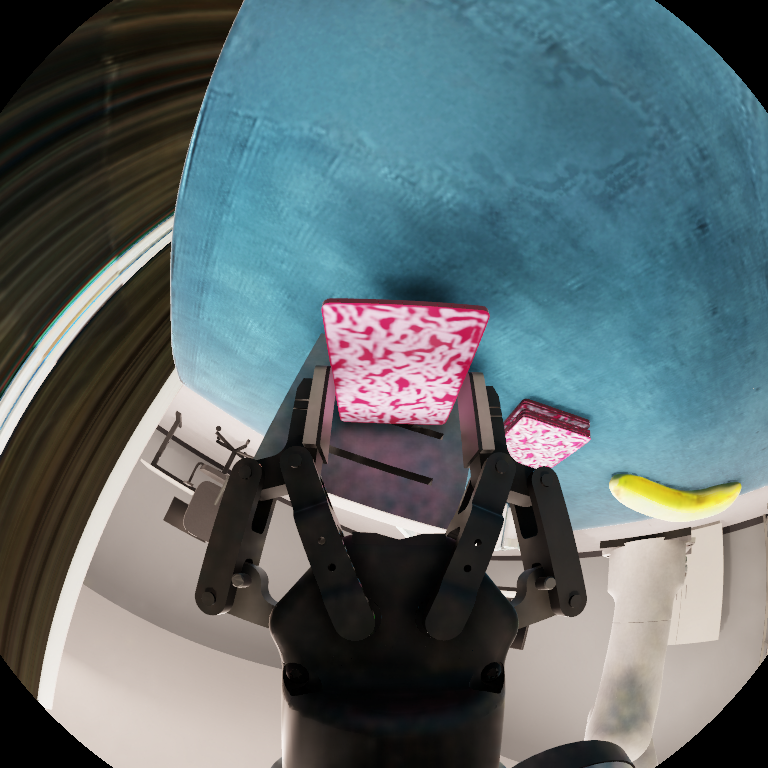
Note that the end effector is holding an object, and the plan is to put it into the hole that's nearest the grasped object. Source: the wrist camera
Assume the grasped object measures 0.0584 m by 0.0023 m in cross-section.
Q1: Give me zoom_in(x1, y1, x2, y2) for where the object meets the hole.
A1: zoom_in(290, 270, 500, 480)
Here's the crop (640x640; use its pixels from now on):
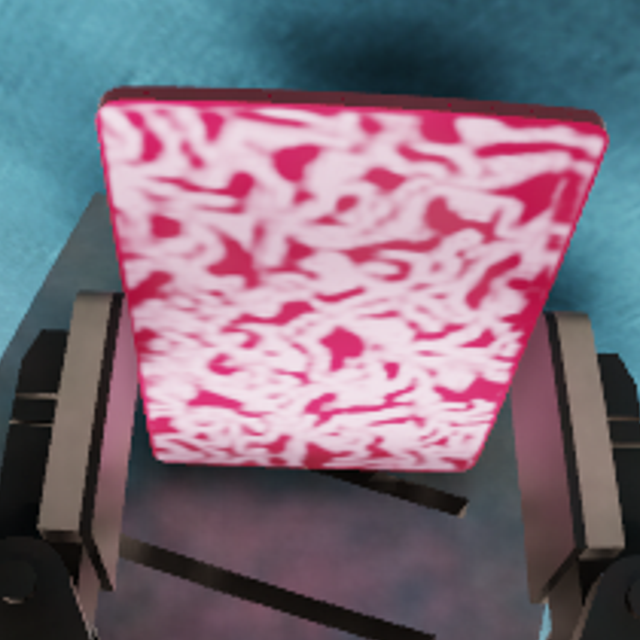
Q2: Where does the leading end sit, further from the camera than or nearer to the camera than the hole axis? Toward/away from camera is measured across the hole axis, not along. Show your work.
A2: Leading end at [314, 462], hole at [314, 461]
Gap along the axis ≈ 4.6 mm
Pushed straight in, it lands at [311, 473]
Its miss has a component of 13.0 px nearer to the camera
Scale that way ≈ 4.7 px/mm
Offset = 13.0 / 4.7 = 2.8 mm
Answer: Nearer
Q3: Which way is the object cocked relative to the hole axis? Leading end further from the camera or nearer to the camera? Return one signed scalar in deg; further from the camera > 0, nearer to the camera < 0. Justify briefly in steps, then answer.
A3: If it were straight, the object would be seen about 28° from end-on
It's seen about 27° from end-on
Its back end leans 28 - 27 = 1° nearer to the camera, so its leading end points further from the camera
Answer: 1
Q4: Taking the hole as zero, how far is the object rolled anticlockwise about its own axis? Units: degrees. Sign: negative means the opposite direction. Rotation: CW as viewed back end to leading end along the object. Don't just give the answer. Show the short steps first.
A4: Across its leading end, its midline runs from [158, 456] to [467, 466]
Matched to the hole, that would run from [167, 420] to [464, 504]
So it's rolled about 16° anticlockwise
Answer: 16
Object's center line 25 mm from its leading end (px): [323, 393]
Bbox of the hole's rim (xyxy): [159, 403, 468, 518]
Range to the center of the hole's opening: 18.6 cm
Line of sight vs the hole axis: 28°
